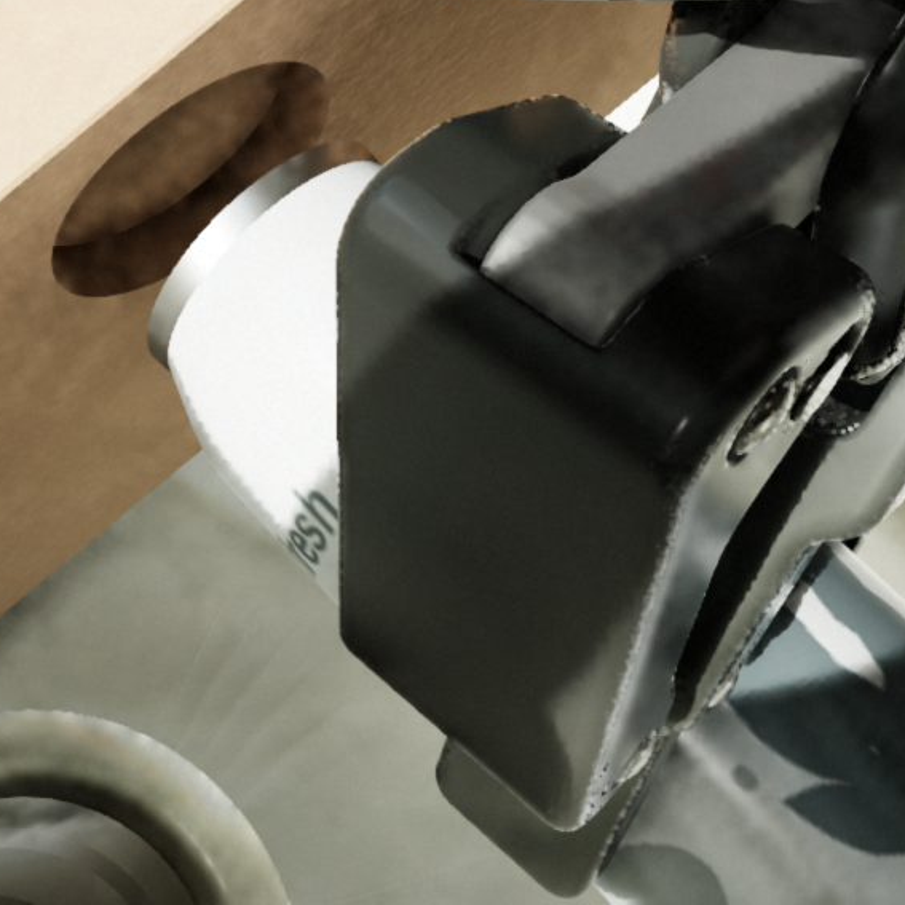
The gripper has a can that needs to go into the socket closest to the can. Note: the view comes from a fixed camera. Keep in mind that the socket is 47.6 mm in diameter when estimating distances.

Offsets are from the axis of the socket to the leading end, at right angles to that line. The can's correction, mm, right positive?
-1.2 mm

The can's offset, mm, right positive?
1.2 mm

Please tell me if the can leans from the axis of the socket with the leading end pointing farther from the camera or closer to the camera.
farther

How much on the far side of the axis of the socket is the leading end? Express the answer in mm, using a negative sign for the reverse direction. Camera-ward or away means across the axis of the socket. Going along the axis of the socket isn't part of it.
3.0

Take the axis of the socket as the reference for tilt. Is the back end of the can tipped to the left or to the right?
right

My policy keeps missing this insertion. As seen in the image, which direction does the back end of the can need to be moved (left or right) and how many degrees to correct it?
Left, 6 degrees

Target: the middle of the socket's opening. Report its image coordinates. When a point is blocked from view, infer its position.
(196, 184)

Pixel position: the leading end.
(264, 256)

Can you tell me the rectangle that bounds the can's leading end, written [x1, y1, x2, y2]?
[146, 140, 373, 365]

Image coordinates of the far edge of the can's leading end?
(296, 296)

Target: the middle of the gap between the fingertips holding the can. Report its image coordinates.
(629, 707)

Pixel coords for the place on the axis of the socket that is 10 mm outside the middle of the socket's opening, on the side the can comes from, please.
(237, 236)

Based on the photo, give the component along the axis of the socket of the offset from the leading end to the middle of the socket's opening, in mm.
13.8

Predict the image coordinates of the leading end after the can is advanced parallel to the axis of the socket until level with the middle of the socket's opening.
(208, 186)
